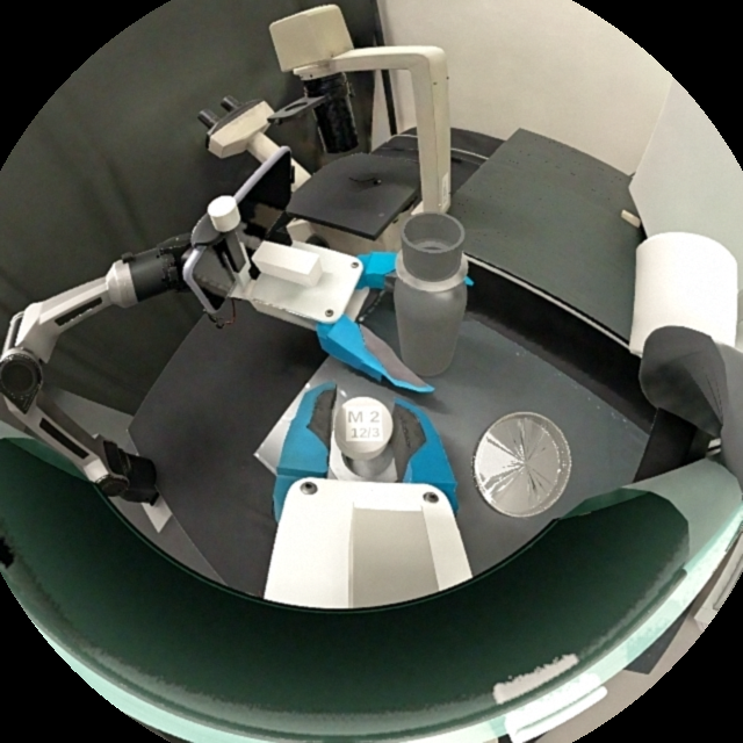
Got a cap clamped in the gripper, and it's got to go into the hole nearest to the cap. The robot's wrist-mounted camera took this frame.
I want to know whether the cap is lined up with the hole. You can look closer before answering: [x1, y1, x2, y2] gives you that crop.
[310, 370, 440, 500]
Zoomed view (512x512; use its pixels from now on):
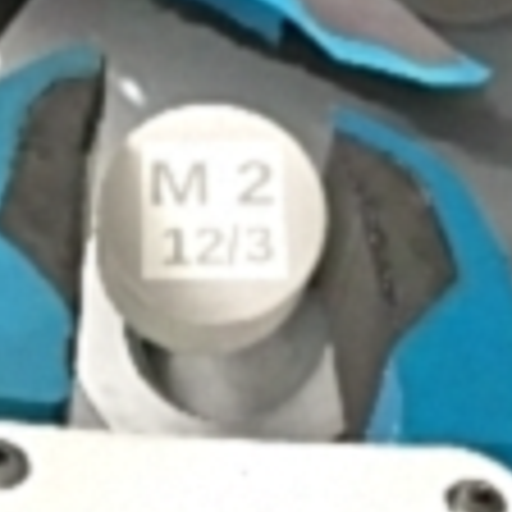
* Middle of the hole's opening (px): x=225, y=316
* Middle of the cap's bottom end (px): x=203, y=249
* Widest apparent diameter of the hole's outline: 210 px
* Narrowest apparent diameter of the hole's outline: 206 px
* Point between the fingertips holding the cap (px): x=214, y=132
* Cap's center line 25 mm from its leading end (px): x=212, y=213
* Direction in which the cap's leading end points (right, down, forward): [-0.09, 0.44, 0.89]
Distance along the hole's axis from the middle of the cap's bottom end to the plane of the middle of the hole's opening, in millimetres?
Hard to tell when looking along the axis: about 12 to 37 mm. A look from the side would help.
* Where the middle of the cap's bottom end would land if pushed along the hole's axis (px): x=219, y=263
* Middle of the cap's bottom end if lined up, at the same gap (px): x=209, y=306
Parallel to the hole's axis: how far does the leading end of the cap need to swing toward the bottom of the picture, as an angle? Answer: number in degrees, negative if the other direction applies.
-5.1
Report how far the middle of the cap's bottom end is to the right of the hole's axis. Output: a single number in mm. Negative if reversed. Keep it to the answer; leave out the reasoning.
-1.3
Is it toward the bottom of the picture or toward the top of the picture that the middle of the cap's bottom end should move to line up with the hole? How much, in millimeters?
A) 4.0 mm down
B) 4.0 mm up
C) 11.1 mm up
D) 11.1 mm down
D
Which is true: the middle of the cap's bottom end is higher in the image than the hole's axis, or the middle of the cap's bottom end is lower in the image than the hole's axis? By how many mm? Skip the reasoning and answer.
Higher, 11.1 mm
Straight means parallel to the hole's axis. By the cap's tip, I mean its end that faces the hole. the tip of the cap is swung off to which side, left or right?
left
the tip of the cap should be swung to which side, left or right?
right
